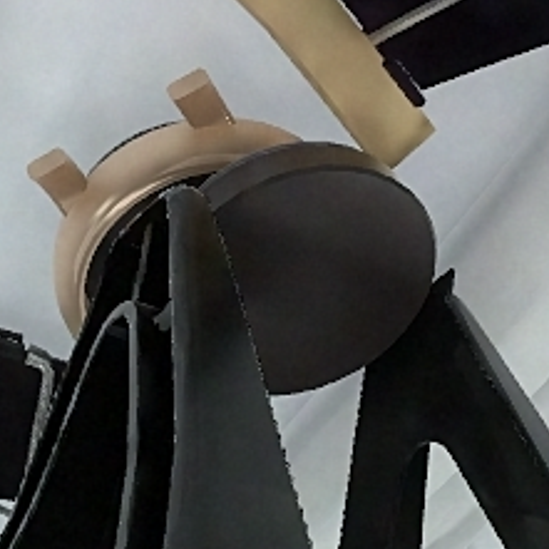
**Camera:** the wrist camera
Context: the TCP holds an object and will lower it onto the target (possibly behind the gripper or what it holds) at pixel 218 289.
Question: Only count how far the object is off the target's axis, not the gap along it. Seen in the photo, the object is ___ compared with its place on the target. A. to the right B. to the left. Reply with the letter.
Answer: A
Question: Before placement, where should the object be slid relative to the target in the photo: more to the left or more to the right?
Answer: It should be slid more to the left.
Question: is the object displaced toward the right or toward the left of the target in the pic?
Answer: toward the right
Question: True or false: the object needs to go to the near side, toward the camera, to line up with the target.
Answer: False
